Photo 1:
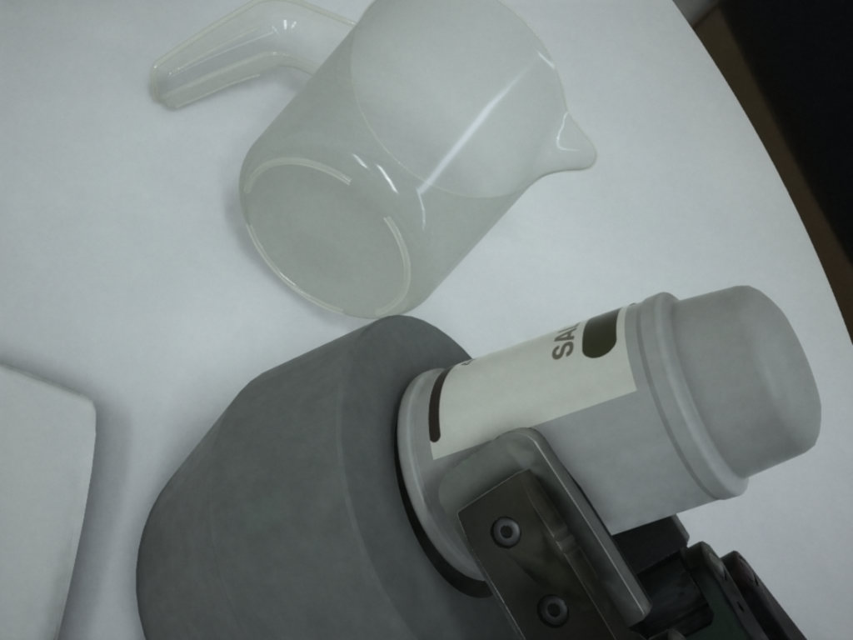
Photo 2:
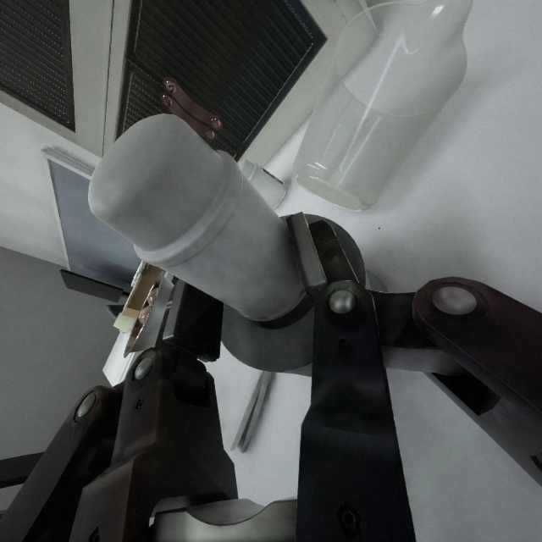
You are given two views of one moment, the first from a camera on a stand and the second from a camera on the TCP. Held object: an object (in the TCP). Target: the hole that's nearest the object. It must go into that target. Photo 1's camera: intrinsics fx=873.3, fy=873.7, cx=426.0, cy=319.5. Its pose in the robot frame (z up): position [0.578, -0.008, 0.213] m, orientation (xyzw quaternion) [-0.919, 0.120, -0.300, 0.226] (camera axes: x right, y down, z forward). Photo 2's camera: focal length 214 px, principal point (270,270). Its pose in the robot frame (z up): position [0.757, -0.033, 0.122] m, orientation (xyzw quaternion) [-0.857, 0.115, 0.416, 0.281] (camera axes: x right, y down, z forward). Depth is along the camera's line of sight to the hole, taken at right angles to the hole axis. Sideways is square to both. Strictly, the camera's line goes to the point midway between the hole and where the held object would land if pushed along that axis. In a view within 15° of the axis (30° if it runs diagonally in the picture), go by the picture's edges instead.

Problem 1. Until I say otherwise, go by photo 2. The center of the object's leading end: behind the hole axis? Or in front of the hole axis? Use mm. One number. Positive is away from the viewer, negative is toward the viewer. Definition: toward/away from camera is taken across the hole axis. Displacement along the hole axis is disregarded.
3.6
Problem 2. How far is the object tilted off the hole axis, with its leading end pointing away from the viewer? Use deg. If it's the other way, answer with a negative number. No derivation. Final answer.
1
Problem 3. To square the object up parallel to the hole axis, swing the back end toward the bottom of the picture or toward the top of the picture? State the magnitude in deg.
0 deg
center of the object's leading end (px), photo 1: (458,473)
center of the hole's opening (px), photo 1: (459,487)
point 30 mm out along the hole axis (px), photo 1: (587,444)
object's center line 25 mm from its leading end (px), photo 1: (565,438)
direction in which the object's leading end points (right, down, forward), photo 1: [-0.82, 0.35, 0.46]
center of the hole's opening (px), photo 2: (275,280)
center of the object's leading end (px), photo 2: (268,275)
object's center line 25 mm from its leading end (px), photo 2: (238,250)
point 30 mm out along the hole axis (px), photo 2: (239,249)
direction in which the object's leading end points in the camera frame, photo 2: [0.46, 0.40, 0.79]
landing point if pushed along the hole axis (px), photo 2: (270,277)
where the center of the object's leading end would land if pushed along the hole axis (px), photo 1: (450,476)
